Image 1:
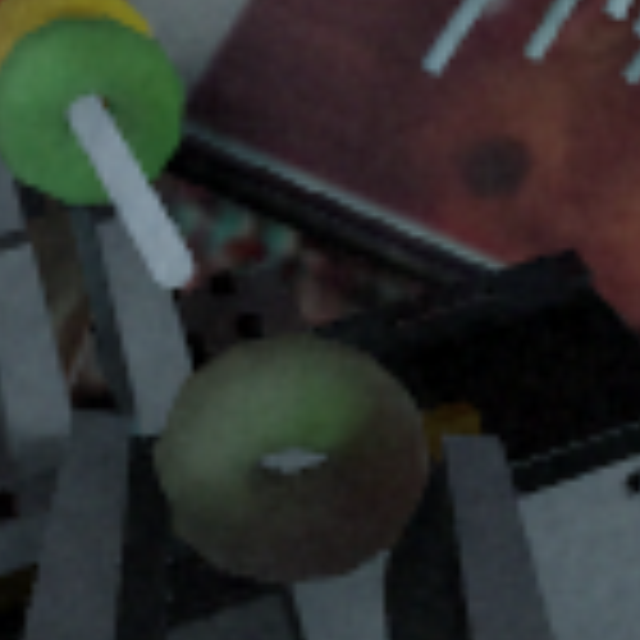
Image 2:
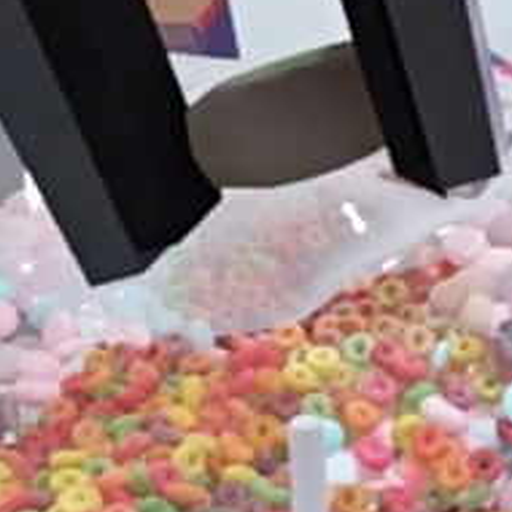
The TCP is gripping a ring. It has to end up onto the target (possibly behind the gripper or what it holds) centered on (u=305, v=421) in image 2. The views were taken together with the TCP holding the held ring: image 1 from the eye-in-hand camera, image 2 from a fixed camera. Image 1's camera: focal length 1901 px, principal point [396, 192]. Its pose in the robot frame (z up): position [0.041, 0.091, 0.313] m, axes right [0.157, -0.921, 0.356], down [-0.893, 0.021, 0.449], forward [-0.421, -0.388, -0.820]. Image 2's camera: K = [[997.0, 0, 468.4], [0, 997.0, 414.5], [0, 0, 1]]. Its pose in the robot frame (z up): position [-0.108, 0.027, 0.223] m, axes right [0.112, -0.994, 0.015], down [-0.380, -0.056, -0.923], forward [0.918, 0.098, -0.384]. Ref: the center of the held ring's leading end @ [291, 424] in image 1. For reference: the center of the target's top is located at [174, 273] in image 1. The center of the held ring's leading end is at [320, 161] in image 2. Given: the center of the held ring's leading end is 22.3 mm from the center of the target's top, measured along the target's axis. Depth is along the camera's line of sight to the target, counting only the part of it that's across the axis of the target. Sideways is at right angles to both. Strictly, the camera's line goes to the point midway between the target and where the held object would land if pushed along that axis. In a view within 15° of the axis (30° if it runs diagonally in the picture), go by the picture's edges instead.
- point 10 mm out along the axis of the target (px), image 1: [210, 339]
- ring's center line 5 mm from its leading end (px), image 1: [292, 472]
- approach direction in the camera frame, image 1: [-0.36, -0.45, 0.82]
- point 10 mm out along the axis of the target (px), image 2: [299, 311]
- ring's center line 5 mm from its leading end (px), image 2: [298, 98]
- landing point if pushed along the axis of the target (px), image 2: [331, 420]
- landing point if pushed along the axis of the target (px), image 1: [202, 267]
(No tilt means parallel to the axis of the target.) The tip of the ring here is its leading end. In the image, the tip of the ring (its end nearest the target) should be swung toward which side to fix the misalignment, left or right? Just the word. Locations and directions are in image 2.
left
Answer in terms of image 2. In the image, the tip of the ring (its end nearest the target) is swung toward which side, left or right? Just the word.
right
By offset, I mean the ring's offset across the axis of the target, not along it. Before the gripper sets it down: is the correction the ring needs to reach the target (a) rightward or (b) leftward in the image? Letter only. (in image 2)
b
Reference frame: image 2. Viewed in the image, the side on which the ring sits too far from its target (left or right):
Right
